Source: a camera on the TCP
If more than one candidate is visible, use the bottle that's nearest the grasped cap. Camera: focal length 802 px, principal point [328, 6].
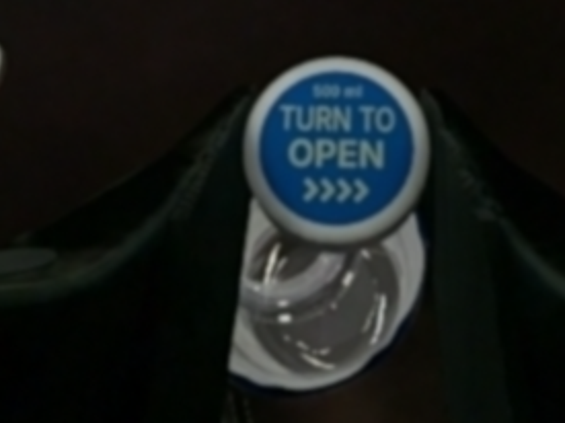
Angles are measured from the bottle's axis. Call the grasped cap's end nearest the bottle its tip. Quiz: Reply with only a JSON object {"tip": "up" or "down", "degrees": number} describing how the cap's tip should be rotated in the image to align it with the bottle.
{"tip": "down", "degrees": 3}

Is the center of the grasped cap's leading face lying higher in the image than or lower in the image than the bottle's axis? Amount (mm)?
8.9 mm higher

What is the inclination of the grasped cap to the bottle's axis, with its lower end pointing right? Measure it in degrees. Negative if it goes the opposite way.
-1

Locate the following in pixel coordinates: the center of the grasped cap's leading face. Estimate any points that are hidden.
[337, 162]

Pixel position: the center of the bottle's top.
[270, 218]

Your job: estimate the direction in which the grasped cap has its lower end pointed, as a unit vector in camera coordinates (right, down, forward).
[0.03, 0.36, 0.93]

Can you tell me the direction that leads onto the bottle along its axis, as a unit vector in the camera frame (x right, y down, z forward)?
[0.04, 0.41, 0.91]

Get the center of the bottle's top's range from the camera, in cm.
14.8 cm

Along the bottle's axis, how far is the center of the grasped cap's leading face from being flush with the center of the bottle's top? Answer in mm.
Can't tell exactly from nearly end-on: about 0 to 7 mm. A side view would settle it.

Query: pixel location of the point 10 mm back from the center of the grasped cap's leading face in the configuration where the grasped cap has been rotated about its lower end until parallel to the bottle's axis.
[335, 148]

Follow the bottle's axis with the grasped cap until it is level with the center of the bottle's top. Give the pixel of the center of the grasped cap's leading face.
[338, 168]
